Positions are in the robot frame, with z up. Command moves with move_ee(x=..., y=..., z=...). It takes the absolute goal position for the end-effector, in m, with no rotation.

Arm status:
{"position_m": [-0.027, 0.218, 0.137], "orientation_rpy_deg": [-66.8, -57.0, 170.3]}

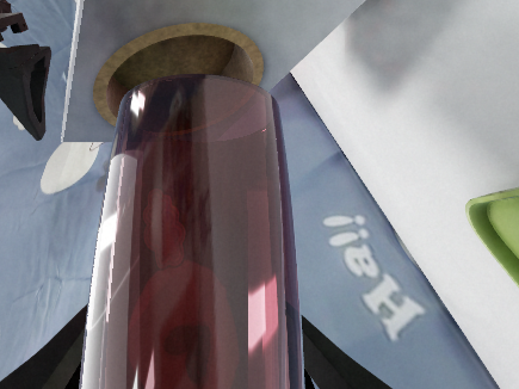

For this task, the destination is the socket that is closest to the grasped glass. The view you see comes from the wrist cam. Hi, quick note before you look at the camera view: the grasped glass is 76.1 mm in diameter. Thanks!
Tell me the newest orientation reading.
[-66.8, -57.0, 170.3]
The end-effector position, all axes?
[-0.027, 0.218, 0.137]
